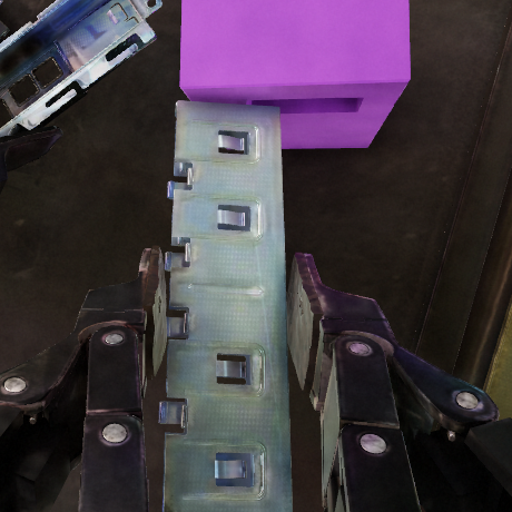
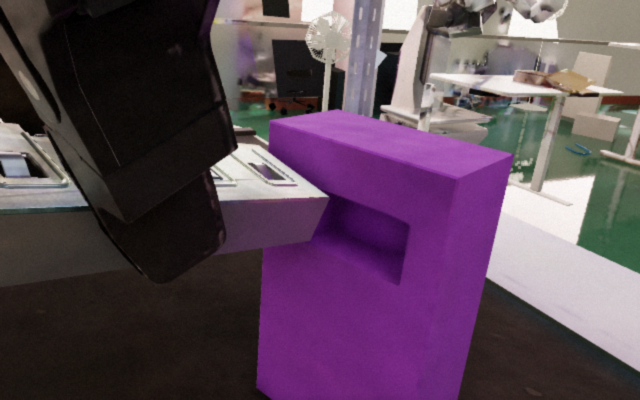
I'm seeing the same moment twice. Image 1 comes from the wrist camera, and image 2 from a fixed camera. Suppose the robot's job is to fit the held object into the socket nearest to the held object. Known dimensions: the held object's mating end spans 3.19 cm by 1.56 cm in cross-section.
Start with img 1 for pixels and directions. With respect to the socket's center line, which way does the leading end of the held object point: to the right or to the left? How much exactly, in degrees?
0°
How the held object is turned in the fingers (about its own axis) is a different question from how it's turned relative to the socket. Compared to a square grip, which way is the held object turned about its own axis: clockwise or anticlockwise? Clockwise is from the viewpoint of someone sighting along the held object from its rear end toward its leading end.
clockwise
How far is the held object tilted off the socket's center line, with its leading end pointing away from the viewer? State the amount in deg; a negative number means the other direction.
12
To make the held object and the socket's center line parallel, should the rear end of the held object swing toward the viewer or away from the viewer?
away
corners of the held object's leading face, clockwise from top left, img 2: (260, 144), (333, 197), (312, 241), (244, 186)
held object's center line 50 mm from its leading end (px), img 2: (136, 196)
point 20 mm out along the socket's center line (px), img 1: (303, 169)
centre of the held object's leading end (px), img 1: (225, 110)
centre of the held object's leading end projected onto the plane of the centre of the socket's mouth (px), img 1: (225, 104)
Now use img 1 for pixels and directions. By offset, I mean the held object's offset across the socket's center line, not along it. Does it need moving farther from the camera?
Yes.
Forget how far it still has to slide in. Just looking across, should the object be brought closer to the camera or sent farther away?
farther away
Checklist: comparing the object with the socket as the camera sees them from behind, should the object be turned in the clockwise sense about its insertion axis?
No
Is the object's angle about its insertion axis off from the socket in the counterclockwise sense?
No.
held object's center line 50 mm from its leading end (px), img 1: (222, 268)
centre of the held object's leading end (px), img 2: (285, 191)
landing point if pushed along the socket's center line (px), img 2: (290, 190)
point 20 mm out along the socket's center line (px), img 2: (302, 254)
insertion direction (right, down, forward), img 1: [0.02, -0.99, 0.11]
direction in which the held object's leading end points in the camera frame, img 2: [0.60, -0.04, 0.80]
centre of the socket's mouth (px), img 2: (351, 232)
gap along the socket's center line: 1.9 mm
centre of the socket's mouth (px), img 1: (303, 106)
